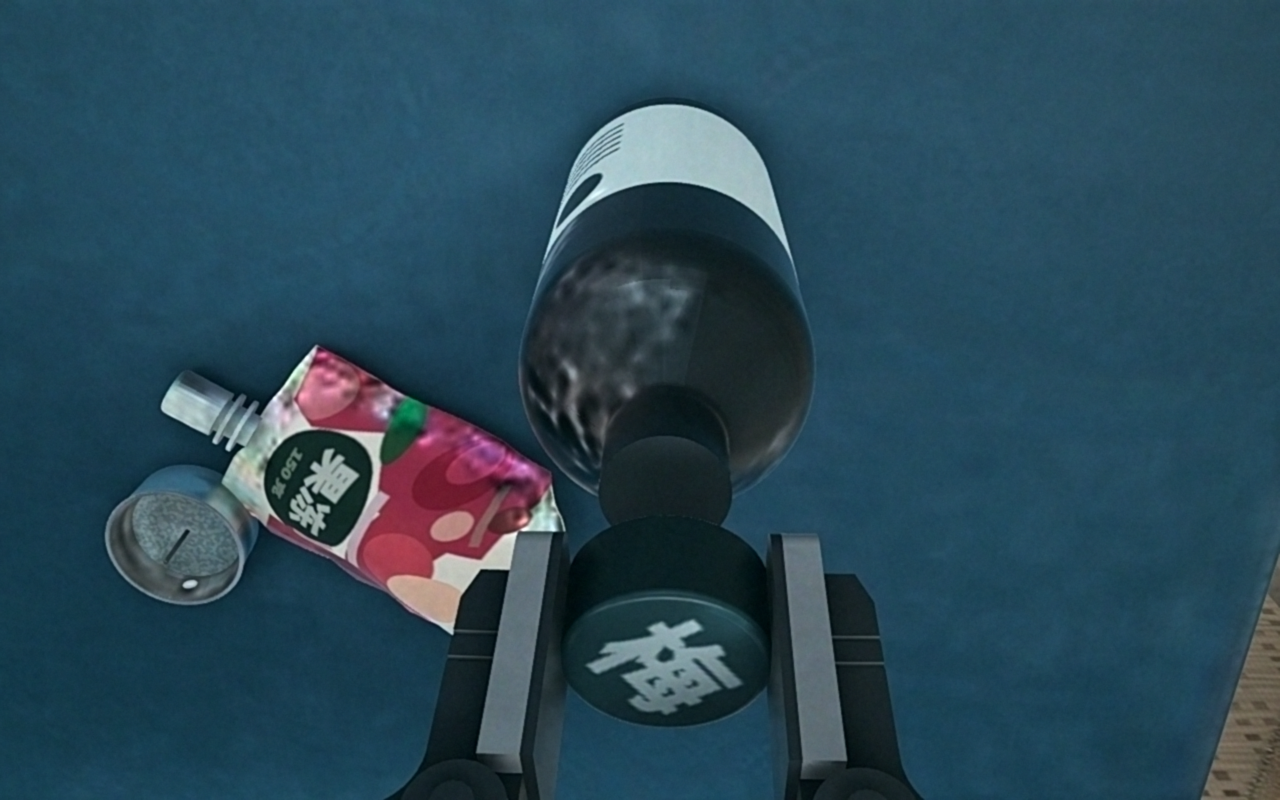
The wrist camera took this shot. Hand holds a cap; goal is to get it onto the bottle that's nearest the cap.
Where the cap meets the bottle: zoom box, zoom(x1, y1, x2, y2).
zoom(510, 230, 1060, 780)
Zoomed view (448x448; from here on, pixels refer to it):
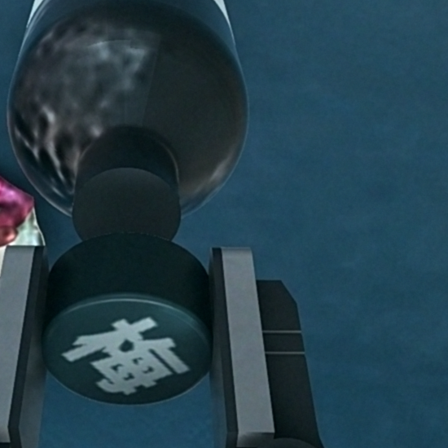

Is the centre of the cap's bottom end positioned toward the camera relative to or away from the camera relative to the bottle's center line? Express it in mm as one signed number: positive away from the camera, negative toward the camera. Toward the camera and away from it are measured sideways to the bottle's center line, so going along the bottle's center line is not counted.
-6

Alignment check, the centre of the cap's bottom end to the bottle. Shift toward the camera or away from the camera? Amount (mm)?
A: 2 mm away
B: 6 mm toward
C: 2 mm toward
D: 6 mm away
D

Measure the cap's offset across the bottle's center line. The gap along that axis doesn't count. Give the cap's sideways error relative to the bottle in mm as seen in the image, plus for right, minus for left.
+1 mm

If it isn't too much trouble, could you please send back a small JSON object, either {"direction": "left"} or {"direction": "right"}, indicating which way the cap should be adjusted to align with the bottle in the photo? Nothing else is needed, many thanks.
{"direction": "left"}

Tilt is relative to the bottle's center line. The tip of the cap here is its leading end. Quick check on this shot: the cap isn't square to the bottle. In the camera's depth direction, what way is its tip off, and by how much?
Toward the camera, 12°

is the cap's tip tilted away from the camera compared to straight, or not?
no

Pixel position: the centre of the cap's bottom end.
(128, 289)

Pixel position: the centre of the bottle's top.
(126, 215)

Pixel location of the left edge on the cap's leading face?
(46, 287)

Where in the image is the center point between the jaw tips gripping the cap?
(127, 307)

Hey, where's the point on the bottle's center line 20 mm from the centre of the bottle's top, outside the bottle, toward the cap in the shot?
(125, 268)

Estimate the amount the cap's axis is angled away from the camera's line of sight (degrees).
48°

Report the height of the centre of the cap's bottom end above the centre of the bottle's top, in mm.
35 mm

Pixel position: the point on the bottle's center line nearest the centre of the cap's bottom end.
(124, 316)

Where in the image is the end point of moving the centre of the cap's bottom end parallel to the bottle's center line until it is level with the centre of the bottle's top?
(129, 192)

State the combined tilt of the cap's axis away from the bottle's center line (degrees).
12°
